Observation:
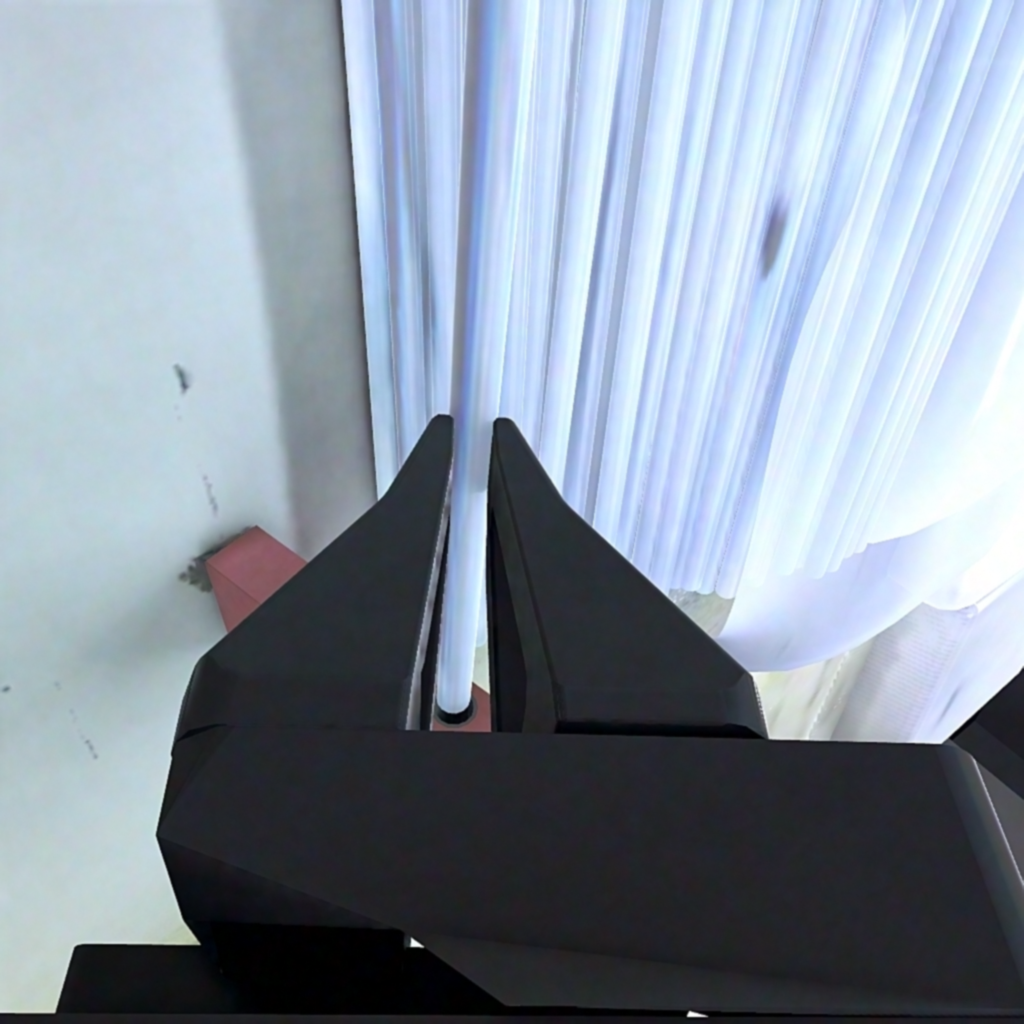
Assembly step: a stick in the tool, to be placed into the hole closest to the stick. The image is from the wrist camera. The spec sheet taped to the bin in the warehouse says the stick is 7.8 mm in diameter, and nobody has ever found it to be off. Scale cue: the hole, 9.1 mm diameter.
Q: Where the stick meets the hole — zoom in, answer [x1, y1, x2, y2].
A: [400, 630, 520, 750]
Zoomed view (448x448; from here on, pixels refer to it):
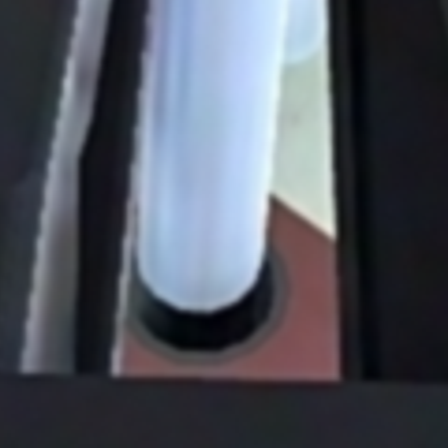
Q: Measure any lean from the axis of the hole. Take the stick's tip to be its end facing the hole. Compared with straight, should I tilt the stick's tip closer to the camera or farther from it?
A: Closer to the camera.
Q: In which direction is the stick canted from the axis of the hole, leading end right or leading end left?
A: Left
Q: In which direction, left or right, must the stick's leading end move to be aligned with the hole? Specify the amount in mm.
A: 0.2 mm right
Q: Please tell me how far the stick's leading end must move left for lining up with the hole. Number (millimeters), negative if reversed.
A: -0.2
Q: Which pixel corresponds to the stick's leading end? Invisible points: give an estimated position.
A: (199, 258)
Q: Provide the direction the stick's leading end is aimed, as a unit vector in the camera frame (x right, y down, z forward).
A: [-0.08, 0.64, 0.77]
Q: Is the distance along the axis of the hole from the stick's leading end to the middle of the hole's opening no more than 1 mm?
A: No
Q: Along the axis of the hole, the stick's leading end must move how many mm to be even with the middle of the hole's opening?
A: 3.4 mm
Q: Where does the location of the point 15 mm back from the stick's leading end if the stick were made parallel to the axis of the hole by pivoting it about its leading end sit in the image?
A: (191, 116)
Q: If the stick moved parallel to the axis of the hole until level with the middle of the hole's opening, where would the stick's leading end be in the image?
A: (200, 288)
